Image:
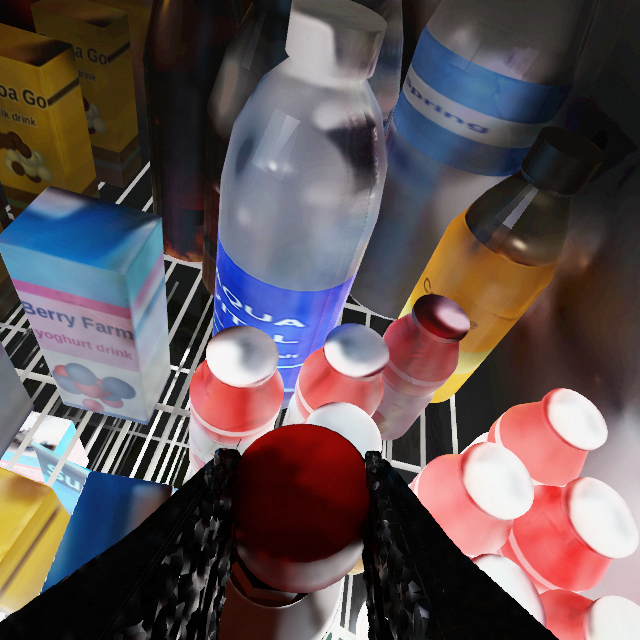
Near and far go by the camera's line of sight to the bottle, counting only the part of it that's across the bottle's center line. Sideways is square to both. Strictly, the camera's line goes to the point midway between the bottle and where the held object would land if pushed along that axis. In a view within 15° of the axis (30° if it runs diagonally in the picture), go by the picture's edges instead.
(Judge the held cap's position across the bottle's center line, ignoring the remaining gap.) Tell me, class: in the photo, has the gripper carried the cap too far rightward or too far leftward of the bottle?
It has carried it too far rightward.

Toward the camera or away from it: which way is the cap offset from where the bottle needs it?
Away

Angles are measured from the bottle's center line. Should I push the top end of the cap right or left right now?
Right
